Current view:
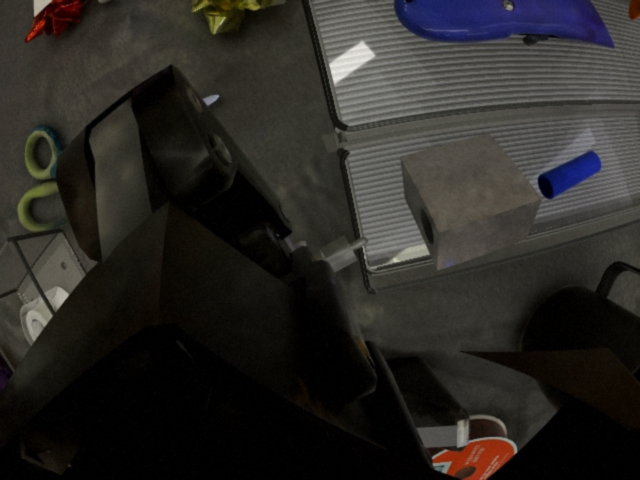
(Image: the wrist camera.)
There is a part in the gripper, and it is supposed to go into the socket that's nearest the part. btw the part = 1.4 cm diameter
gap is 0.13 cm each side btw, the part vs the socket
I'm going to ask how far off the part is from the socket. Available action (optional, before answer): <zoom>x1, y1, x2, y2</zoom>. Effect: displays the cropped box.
<zoom>250, 130, 440, 320</zoom>
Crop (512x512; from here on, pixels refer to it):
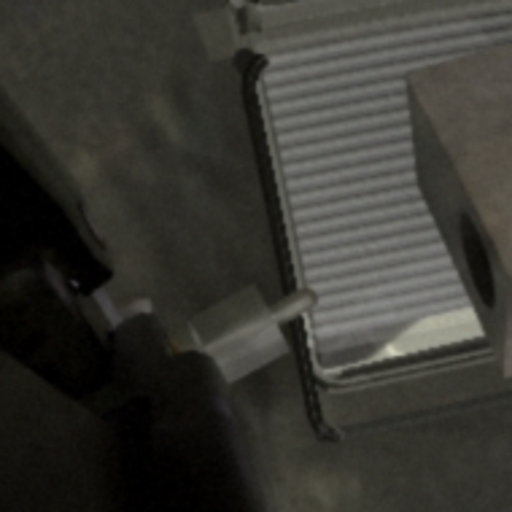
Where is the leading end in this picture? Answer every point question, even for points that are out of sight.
[316, 293]
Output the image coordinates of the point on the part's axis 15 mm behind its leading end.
[235, 337]
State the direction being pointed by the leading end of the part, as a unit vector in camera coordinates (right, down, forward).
[0.88, -0.47, -0.04]
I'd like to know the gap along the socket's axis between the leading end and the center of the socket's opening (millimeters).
27.6 mm
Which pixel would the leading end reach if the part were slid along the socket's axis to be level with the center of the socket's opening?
[476, 244]
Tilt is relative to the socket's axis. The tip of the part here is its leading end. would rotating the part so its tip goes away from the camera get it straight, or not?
no
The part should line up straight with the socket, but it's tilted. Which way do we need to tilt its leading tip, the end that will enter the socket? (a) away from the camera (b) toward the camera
b
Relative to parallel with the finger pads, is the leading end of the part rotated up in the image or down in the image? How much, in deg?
Down, 1°
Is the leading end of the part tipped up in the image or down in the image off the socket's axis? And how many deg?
Up, 12°
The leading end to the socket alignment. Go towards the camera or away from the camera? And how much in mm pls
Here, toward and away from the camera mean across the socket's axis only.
Away, 3.0 mm
